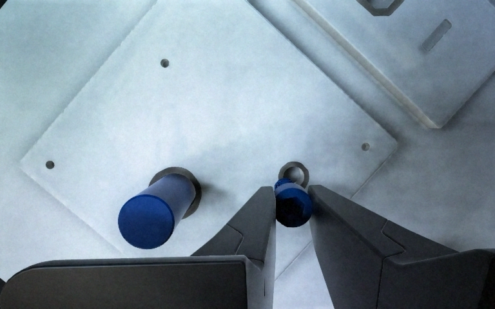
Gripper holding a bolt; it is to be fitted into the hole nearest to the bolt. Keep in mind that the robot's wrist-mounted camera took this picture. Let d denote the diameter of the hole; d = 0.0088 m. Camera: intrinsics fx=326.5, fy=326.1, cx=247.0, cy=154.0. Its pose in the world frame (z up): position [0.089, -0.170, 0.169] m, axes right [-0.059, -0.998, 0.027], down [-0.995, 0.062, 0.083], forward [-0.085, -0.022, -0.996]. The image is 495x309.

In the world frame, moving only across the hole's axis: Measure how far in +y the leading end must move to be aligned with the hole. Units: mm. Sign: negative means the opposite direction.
-4.5

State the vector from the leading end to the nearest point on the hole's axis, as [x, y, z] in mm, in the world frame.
[3.5, -4.5, 0.0]

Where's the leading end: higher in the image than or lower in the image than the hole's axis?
Lower

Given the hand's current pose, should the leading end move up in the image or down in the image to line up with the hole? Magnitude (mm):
Up, 3.7 mm

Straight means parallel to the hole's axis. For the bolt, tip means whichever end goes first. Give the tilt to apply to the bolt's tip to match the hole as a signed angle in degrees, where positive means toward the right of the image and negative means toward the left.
-3°

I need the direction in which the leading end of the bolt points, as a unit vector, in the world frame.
[0.03, -0.05, -1.00]
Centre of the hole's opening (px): (293, 177)
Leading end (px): (284, 187)
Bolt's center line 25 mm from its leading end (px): (291, 205)
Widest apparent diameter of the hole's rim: 22 px
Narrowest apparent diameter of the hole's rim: 21 px
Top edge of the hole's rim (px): (294, 166)
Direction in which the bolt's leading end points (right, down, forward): [0.02, -0.12, 0.99]
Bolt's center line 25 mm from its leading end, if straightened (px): (295, 202)
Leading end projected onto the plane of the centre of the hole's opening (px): (283, 186)
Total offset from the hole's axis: 5.7 mm
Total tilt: 3°
